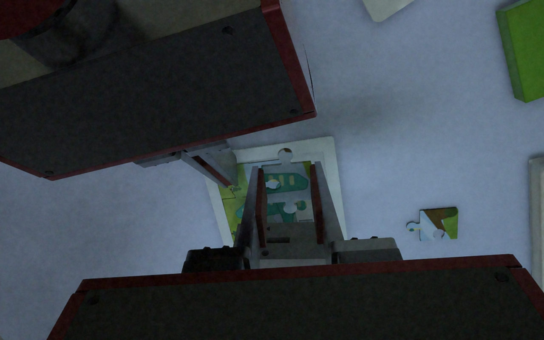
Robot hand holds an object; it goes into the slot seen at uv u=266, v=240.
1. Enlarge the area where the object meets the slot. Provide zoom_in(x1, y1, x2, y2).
zoom_in(190, 120, 380, 310)
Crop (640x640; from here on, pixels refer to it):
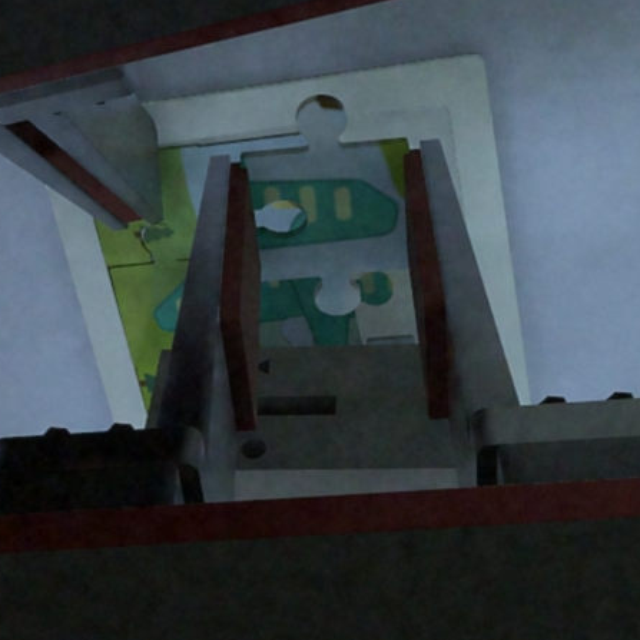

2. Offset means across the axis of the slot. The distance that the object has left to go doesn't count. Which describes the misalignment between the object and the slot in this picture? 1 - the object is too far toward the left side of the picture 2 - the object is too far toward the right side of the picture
2

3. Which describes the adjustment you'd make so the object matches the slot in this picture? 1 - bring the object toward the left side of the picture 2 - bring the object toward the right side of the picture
1

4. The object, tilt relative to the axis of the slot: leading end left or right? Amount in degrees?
1 deg left

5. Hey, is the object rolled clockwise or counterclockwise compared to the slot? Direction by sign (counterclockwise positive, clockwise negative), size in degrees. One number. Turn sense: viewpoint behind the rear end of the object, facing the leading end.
6

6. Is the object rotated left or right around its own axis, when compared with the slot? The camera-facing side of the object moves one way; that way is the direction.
Right

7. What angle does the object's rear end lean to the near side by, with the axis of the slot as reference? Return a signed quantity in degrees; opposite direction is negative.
1

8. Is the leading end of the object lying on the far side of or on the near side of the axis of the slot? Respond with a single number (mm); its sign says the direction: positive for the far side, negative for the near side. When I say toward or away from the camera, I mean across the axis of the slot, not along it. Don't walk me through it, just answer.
-3.4

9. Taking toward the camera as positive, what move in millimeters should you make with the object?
-3.4 mm

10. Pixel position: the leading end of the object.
[338, 311]

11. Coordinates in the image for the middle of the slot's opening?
[258, 406]

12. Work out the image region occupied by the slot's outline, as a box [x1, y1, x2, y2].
[180, 395, 336, 417]

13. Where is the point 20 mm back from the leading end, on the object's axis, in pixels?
[331, 231]

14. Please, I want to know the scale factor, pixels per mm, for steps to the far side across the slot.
3.8

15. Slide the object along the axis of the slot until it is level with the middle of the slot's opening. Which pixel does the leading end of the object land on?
[350, 404]

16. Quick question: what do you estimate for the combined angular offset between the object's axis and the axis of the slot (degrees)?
1
